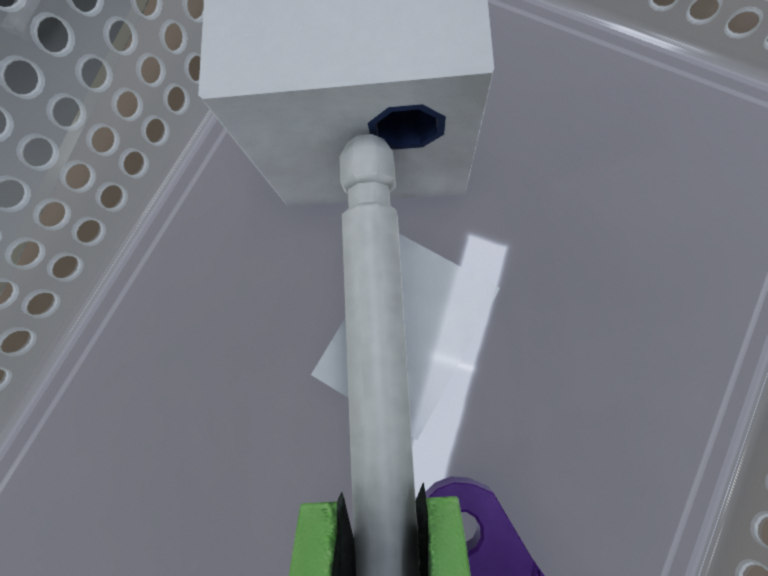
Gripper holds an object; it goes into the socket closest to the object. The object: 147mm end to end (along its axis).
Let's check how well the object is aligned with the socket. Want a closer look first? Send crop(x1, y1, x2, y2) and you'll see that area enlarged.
crop(190, 60, 470, 340)
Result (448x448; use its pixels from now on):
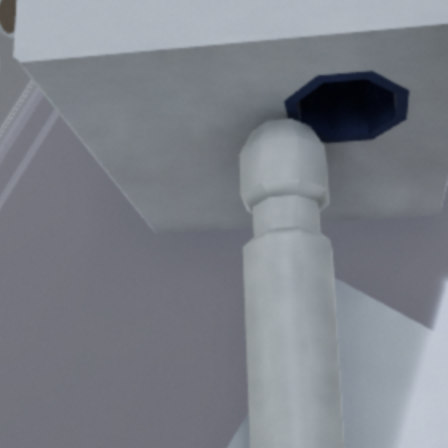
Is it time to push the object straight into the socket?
Not yet. Shift the object 9.3 mm right and 2.4 mm towards the camera. Then slide it straight in.
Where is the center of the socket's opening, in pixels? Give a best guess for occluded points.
(347, 110)
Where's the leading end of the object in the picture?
(282, 133)
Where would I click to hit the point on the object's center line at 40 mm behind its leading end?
(296, 409)
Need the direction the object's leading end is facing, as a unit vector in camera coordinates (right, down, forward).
[-0.05, -0.98, 0.19]
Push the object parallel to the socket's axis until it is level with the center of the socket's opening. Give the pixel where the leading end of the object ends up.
(282, 122)
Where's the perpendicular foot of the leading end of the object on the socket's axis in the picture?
(347, 121)
